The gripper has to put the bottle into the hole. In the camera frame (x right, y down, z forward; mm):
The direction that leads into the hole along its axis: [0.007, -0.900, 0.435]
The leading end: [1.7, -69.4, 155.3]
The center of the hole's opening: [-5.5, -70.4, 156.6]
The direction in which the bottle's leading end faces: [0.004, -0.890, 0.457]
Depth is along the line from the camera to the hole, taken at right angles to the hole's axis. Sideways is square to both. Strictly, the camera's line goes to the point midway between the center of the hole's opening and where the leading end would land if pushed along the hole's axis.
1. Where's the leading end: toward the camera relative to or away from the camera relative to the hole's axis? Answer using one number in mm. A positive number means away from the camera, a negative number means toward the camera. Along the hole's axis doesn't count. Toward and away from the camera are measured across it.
-0.9
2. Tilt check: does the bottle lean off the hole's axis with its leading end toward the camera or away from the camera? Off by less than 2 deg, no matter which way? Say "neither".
neither
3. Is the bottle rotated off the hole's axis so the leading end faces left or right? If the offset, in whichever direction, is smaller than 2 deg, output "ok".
ok
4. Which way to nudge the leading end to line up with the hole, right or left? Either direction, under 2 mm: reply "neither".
left
